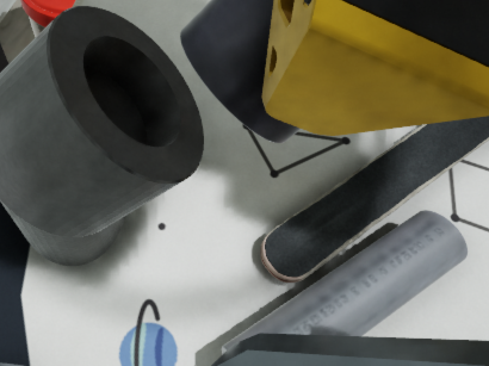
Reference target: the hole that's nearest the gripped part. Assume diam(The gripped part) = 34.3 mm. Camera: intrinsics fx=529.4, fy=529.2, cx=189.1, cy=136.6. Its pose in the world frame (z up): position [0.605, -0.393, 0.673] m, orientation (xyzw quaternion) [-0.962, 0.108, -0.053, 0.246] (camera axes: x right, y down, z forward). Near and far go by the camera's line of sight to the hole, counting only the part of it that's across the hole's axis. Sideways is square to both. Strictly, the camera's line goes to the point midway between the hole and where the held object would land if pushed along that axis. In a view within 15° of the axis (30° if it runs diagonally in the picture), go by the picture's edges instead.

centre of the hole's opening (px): [135, 90]
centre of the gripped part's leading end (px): [234, 84]
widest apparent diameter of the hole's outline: 130 px
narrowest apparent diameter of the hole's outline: 70 px
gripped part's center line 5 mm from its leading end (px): [250, 70]
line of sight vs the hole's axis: 57°
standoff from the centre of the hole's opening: 37.0 mm
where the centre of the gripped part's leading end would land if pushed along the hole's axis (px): [127, 158]
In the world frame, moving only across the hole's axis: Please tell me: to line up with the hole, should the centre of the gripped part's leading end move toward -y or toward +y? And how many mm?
+y, 25.1 mm
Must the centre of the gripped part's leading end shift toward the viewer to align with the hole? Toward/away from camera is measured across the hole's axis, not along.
no
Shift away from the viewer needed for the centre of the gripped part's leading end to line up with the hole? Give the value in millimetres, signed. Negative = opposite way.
+22.9
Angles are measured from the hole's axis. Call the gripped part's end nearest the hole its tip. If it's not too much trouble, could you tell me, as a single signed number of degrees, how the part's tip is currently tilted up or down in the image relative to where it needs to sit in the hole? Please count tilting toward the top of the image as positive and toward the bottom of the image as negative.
-7°
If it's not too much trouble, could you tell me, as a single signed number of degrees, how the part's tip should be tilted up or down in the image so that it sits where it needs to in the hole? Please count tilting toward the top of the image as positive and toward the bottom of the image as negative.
+7°
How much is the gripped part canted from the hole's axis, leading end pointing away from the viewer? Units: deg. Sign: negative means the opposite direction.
-9
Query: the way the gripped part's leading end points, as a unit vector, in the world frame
[-0.72, -0.19, -0.67]
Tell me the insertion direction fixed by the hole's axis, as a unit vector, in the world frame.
[-0.70, 0.00, -0.71]
